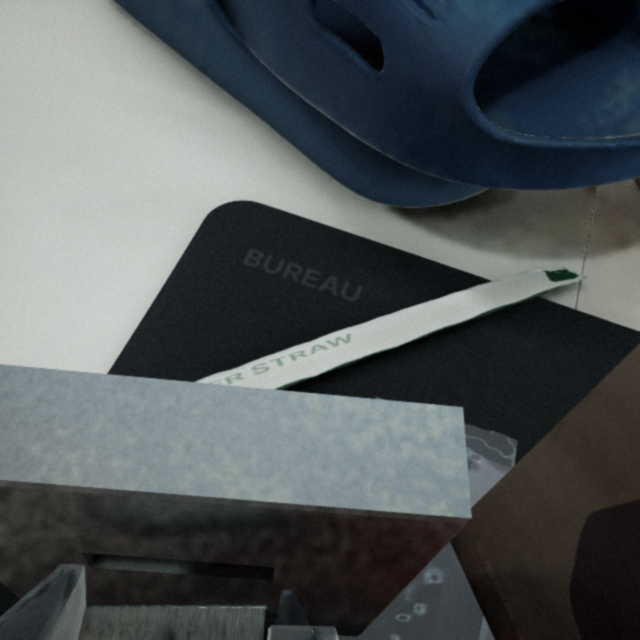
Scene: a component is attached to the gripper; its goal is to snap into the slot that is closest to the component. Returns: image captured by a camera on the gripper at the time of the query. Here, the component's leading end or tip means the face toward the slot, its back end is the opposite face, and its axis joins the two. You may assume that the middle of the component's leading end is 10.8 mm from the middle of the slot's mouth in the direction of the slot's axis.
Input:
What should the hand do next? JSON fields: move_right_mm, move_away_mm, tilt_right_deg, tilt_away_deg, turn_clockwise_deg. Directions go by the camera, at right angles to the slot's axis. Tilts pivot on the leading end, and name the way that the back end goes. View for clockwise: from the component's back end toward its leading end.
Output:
{"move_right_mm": -0.2, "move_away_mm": 20.4, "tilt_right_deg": 1, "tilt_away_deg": 2, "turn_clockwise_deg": 19}
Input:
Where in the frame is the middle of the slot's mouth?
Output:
(180, 567)
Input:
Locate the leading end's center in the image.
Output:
(175, 609)
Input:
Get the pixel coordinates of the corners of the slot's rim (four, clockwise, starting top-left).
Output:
(80, 552), (275, 567), (272, 580), (90, 567)
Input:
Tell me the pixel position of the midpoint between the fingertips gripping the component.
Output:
(172, 615)
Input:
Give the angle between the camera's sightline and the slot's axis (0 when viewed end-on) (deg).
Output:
77
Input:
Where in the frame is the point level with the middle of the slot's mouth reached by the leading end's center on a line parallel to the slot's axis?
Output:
(186, 536)
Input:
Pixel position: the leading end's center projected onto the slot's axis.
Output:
(170, 631)
